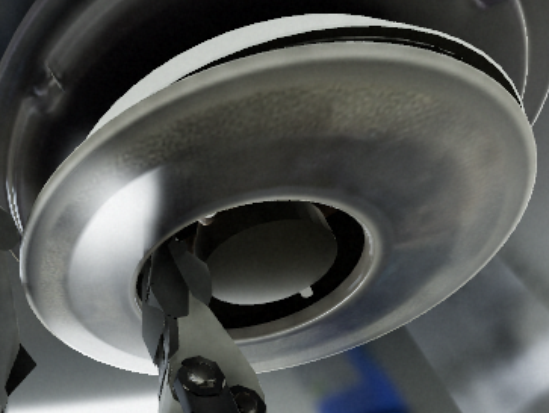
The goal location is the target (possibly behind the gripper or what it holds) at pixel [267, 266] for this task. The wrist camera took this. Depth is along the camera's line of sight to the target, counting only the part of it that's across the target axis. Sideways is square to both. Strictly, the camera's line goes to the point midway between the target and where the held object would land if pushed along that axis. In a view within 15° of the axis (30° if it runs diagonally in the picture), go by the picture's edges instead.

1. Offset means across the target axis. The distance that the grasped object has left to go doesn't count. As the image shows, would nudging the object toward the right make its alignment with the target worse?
No
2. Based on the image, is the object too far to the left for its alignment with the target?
Yes
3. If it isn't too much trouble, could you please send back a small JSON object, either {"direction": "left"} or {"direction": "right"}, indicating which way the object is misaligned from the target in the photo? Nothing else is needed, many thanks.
{"direction": "left"}
